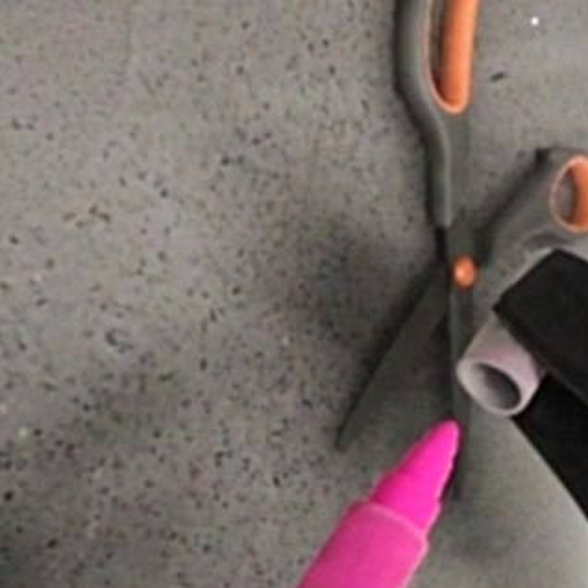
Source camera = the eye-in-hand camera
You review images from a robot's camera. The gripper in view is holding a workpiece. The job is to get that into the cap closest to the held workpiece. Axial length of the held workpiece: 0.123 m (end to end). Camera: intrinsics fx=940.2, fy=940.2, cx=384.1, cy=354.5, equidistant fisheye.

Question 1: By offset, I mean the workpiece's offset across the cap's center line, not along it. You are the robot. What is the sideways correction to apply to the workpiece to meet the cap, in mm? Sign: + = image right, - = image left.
+2.4 mm
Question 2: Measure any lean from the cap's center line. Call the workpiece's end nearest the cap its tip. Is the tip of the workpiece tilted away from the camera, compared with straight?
Yes
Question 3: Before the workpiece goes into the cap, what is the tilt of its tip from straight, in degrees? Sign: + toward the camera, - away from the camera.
-2°
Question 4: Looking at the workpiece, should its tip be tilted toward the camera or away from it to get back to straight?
toward
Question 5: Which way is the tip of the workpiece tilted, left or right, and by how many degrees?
Left, 2 degrees
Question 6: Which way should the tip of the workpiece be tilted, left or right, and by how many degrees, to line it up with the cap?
Right, 2 degrees
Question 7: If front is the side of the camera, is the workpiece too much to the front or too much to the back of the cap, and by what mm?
Too much to the back, 1.6 mm.
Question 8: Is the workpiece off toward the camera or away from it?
away
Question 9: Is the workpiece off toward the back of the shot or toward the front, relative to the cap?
Toward the back
